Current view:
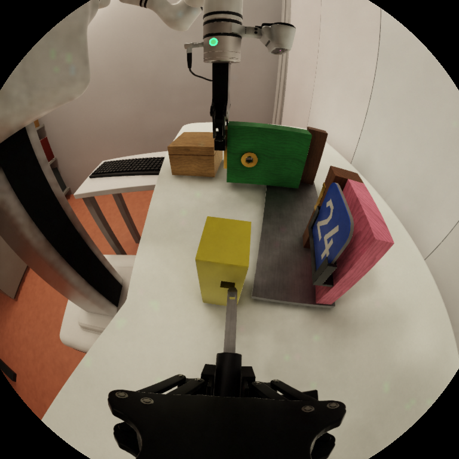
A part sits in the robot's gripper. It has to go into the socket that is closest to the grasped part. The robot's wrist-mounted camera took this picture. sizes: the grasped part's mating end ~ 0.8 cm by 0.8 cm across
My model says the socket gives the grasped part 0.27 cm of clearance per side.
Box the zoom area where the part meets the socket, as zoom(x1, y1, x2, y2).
zoom(180, 230, 280, 330)
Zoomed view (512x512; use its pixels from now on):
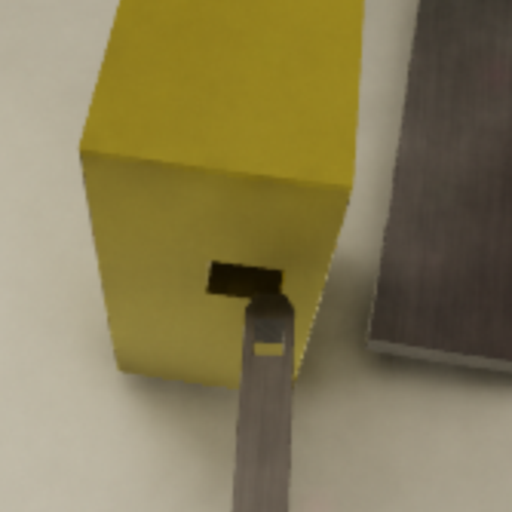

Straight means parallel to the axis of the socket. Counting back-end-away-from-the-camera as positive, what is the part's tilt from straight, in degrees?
-7.5 degrees

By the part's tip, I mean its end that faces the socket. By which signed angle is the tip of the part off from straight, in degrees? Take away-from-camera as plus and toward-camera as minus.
+7.5°

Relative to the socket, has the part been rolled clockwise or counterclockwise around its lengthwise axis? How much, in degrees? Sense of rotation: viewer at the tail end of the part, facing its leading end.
Can't tell exactly from this view: somewhere between 5.0° clockwise and 25.0° counterclockwise. A closer look or another angle would help.

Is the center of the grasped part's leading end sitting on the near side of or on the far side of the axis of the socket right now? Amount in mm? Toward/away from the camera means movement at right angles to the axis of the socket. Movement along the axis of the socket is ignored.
near side, 6.2 mm

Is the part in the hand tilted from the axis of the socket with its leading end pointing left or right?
left

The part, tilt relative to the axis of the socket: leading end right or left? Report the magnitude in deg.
left, 3.4°
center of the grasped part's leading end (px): (270, 300)
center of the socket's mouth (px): (244, 282)
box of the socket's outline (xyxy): [205, 260, 286, 302]
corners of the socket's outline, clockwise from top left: (207, 260), (286, 270), (279, 302), (205, 293)
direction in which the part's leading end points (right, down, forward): [0.05, -0.64, 0.77]
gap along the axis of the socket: 5.7 mm
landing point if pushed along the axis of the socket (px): (274, 270)
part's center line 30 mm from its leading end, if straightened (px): (249, 472)
